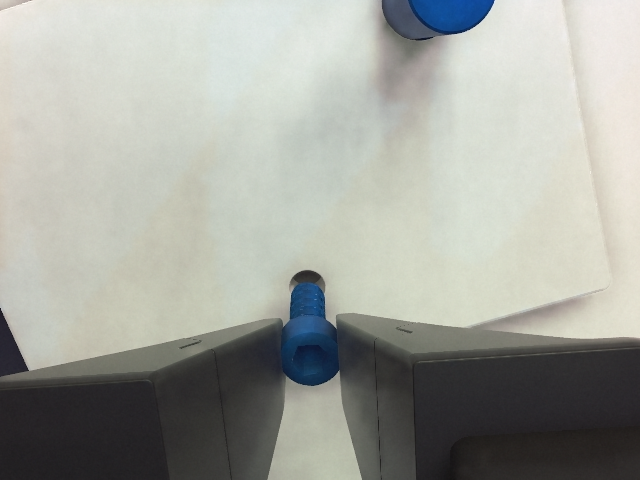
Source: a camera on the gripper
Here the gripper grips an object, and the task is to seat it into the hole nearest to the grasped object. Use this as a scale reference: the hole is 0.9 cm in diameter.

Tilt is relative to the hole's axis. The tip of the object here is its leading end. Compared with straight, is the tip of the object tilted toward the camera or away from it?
The tip is tilted 5° toward the camera.

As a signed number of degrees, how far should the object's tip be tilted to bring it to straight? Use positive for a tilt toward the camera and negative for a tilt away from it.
-5°

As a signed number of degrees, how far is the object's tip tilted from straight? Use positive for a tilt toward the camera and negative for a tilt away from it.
+5°

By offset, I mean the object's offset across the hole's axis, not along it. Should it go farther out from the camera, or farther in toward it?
Farther out from the camera, 2 mm.

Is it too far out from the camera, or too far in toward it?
Too far in toward the camera, 2 mm.
